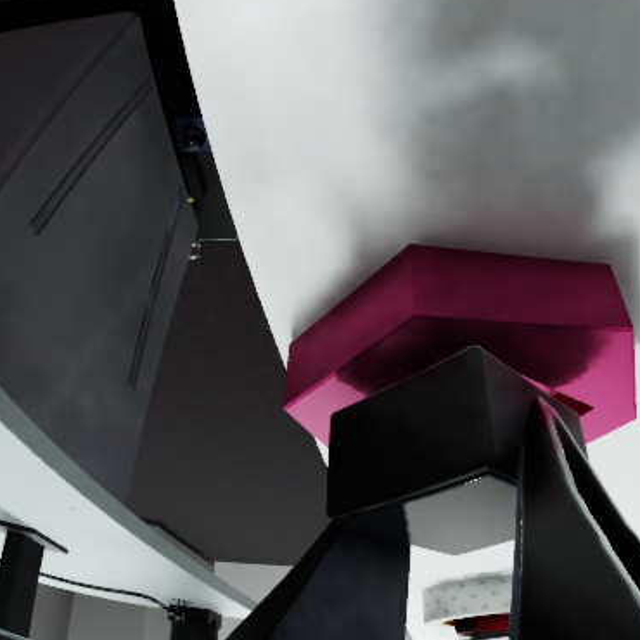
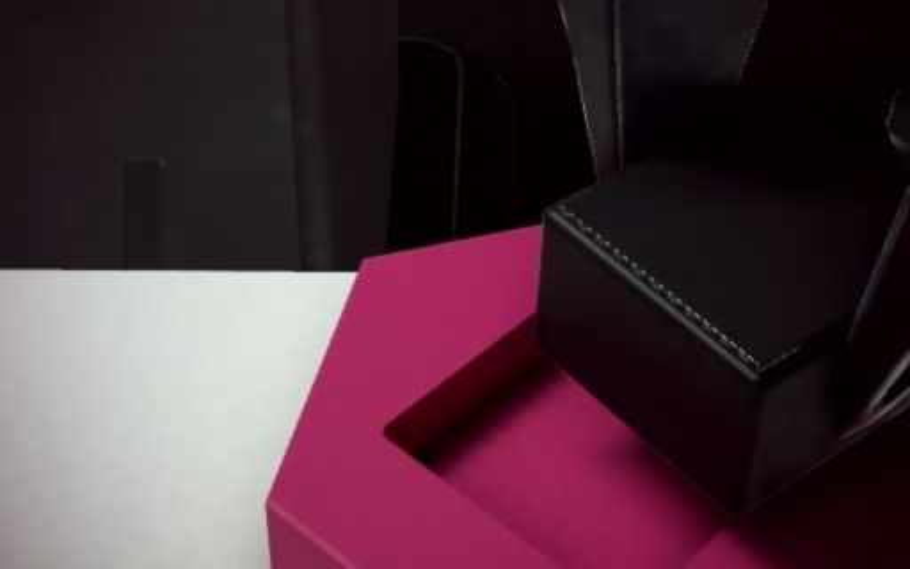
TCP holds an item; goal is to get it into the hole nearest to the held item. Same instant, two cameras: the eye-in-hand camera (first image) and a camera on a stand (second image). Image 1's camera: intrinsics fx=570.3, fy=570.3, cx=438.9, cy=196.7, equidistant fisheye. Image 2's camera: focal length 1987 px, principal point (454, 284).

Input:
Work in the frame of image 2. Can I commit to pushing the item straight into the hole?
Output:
Not yet. Twist the item 7.9° counterclockwise, as seen from its back end. Shift the item 19.4 mm left and 9.7 mm closer to the camera. Then guide it straight in.
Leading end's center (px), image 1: (458, 415)
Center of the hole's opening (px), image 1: (475, 422)
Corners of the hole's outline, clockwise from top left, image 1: (350, 429), (475, 354), (596, 408), (475, 468)
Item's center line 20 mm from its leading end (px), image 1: (464, 483)
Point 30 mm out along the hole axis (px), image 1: (487, 513)
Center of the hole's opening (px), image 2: (611, 425)
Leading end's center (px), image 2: (739, 363)
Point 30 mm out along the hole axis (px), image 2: (623, 293)
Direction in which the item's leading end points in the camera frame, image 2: [-0.03, 0.73, 0.68]
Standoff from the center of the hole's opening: 8.1 mm
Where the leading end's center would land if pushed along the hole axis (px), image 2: (734, 397)
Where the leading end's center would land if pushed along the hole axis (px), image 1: (455, 390)
